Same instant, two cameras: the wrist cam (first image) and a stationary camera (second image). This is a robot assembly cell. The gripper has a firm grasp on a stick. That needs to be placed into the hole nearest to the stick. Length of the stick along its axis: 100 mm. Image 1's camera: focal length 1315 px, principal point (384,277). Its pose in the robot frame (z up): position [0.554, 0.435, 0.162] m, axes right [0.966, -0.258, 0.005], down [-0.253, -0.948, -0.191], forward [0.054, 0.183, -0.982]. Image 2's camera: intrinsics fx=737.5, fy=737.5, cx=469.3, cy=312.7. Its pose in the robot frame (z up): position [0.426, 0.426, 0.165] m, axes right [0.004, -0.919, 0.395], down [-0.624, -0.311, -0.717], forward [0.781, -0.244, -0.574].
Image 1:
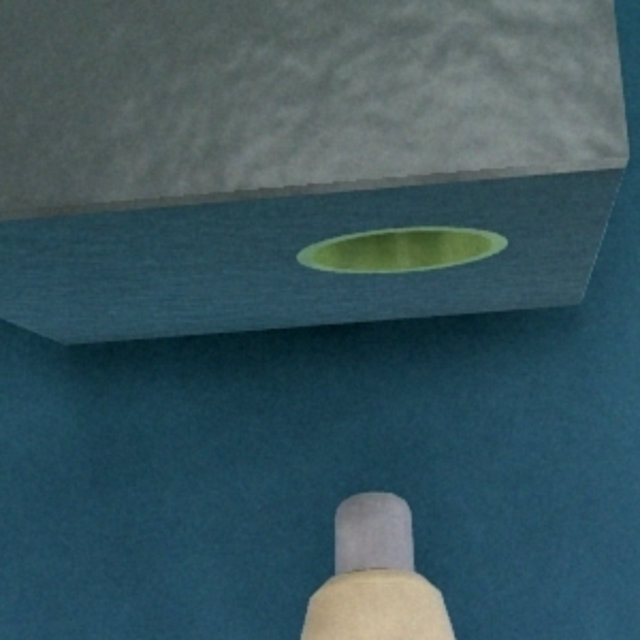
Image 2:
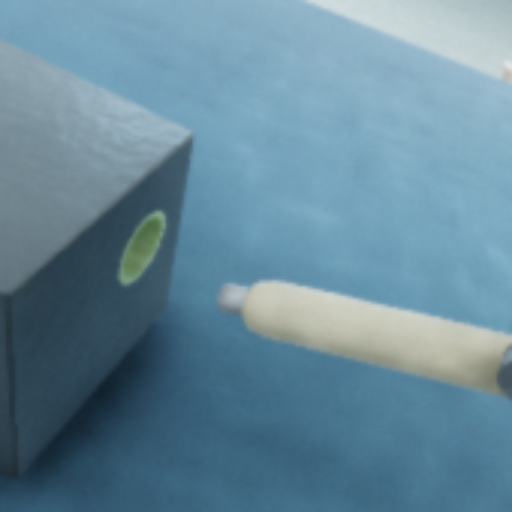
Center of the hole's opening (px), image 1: (402,251)
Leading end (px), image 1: (372,498)
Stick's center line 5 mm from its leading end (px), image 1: (374,558)
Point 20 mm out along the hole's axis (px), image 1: (418,489)
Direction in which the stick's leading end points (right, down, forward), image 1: [-0.03, -0.89, 0.46]
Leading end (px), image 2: (221,296)
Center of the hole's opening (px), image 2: (142,247)
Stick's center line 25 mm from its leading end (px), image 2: (329,322)
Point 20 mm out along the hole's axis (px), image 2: (226,286)
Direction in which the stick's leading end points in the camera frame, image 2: [-0.97, -0.22, 0.10]
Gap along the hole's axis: 20.5 mm
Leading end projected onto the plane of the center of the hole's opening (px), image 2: (133,255)
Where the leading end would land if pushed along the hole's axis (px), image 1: (357,254)
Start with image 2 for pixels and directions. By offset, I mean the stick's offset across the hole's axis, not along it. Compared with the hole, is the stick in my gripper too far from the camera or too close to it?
It's too close to the camera.
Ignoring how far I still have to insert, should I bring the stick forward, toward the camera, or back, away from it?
I should bring it back.
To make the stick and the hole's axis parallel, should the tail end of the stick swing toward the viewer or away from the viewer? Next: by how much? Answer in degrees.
12 degrees away
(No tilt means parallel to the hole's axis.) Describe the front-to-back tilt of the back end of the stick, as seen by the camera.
Leaning toward the camera
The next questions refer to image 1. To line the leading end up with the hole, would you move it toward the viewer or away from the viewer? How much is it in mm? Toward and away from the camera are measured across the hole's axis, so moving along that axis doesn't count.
0.2 mm away
